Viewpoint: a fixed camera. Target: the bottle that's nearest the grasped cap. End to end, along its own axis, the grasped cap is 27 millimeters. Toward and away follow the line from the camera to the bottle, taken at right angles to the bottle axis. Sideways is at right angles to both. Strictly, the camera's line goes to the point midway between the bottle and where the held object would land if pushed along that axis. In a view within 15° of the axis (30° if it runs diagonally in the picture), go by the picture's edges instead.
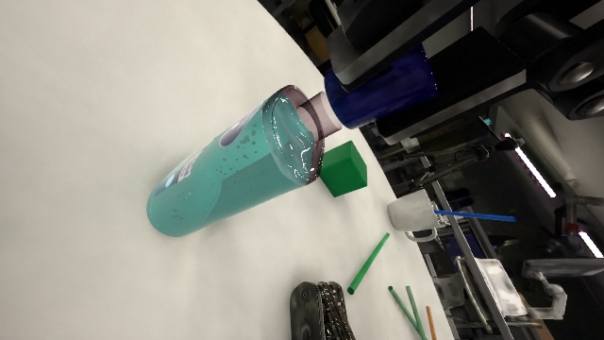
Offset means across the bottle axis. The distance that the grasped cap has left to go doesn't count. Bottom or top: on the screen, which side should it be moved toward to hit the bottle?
bottom

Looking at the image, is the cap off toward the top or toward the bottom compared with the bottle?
It's off toward the top of the image.

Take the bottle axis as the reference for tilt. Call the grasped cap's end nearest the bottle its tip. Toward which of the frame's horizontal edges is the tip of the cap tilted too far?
Toward the top edge

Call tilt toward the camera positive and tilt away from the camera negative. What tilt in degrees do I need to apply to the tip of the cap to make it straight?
+9°

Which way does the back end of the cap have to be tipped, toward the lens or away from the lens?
Away from the lens

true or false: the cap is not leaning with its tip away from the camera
false
